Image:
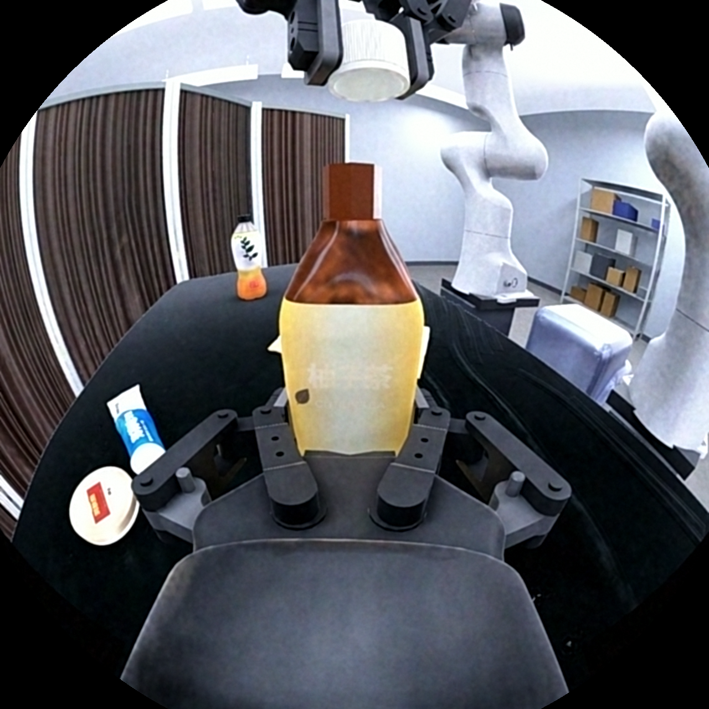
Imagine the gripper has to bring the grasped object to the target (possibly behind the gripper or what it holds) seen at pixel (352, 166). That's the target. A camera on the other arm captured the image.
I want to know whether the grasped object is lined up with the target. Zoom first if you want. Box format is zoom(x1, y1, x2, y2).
zoom(260, 0, 500, 240)
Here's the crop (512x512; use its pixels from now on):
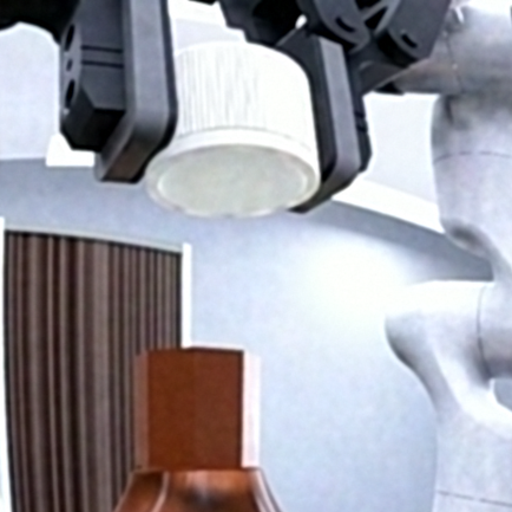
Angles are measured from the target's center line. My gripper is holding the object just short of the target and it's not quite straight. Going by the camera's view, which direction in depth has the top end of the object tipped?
Away from the camera
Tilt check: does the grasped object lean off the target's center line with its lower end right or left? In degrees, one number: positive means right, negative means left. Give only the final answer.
+2
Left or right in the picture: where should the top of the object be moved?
Right
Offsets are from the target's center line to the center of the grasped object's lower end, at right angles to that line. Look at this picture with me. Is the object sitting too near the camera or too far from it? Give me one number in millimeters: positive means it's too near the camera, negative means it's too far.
+12.3 mm
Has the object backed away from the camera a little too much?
No
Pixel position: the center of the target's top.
(196,355)
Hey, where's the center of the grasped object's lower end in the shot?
(232,184)
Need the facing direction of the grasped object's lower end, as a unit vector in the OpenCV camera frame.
[0.04, 0.90, 0.44]
